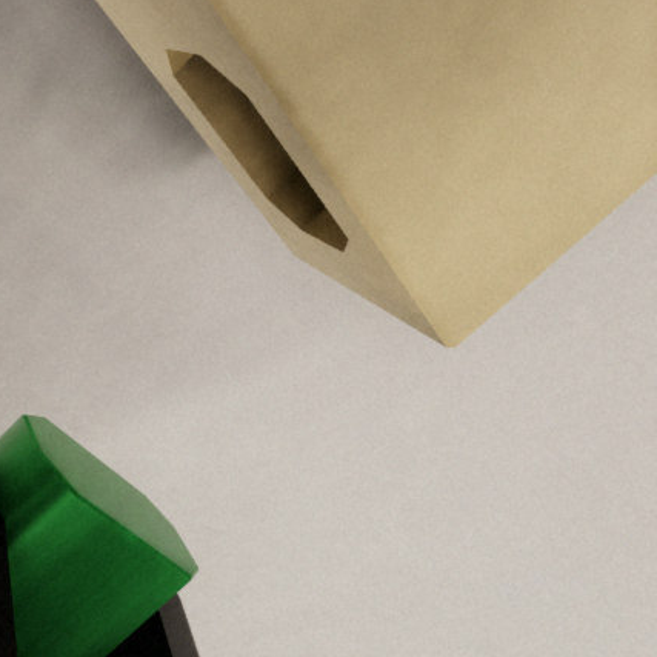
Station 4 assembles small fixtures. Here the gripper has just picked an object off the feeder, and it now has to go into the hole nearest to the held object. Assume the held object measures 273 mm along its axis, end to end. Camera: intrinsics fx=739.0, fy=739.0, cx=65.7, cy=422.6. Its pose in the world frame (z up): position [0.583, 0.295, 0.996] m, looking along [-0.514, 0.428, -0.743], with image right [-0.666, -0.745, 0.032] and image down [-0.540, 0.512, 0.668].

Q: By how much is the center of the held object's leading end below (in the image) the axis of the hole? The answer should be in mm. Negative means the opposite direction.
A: 12.9
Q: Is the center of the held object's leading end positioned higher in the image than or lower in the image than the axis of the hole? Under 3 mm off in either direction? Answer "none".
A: Lower
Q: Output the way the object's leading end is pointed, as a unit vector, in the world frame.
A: [0.01, -0.96, -0.29]
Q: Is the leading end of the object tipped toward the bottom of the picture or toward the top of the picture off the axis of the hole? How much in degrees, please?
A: 1 degree up
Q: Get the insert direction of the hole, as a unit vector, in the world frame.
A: [0.00, -0.96, -0.29]
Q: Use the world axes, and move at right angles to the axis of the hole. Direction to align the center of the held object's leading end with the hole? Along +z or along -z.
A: -z
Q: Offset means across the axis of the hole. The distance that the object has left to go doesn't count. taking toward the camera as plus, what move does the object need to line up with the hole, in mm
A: -12.9 mm
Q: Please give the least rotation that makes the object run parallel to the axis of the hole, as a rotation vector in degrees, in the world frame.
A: [0, 0, -1]
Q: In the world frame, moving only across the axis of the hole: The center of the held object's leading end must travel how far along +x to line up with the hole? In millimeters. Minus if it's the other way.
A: 4.0
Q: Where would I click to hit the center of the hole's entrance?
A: (257, 154)
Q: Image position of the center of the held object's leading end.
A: (116, 494)
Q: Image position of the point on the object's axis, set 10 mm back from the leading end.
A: (34, 572)
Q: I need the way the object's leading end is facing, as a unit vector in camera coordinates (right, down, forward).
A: [0.69, -0.69, -0.20]
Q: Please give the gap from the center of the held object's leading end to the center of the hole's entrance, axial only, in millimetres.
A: 29.2
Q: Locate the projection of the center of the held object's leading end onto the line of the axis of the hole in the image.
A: (38, 373)
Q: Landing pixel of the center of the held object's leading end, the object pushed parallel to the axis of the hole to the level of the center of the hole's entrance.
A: (394, 238)
